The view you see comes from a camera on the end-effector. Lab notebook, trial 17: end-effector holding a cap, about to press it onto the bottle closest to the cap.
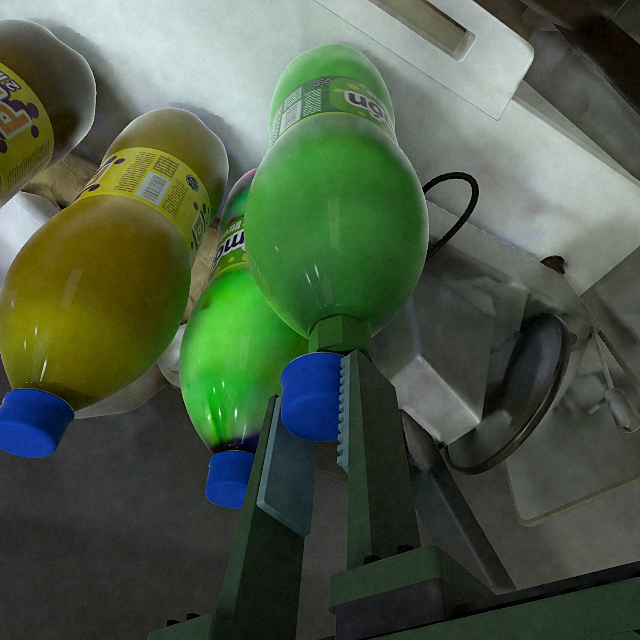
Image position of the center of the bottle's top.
(341, 365)
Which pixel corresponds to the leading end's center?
(322, 380)
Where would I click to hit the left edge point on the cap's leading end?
(280, 381)
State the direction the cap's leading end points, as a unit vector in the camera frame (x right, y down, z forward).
[-0.02, -0.68, 0.73]
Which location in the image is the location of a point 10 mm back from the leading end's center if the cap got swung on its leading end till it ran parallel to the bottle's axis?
(322, 401)
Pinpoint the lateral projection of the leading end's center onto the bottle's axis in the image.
(341, 374)
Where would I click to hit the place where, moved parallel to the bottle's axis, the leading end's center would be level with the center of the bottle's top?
(322, 370)
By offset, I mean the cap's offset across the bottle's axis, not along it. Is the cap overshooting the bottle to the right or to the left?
left
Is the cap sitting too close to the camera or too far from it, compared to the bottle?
Too far
